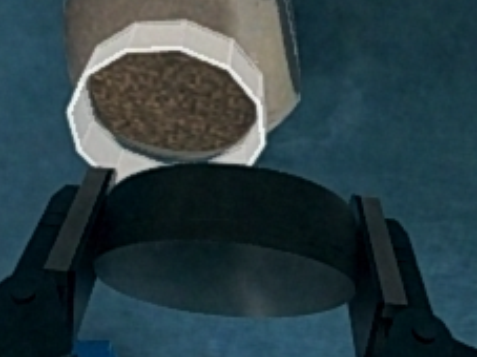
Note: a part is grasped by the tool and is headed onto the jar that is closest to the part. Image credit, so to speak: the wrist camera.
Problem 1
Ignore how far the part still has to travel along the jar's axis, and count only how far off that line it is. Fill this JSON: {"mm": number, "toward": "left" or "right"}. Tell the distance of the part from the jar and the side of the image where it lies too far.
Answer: {"mm": 21.7, "toward": "right"}
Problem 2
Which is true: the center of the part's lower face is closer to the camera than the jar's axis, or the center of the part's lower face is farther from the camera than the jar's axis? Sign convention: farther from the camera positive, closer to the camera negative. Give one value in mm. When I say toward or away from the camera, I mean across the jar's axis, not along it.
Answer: +5.4
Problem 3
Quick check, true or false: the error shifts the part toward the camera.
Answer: False
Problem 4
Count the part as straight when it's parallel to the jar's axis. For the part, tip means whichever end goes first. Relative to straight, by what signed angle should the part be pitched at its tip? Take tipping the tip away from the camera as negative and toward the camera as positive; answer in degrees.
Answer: -21°
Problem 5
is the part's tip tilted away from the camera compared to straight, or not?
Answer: no
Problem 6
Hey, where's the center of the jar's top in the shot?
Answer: (167, 128)
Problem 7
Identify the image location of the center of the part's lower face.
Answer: (231, 215)
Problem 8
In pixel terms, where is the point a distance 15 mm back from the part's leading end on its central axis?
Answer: (225, 276)
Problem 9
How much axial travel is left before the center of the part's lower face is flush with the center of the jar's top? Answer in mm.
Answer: 23.0 mm
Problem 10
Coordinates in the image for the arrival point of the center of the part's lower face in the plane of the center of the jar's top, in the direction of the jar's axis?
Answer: (237, 153)
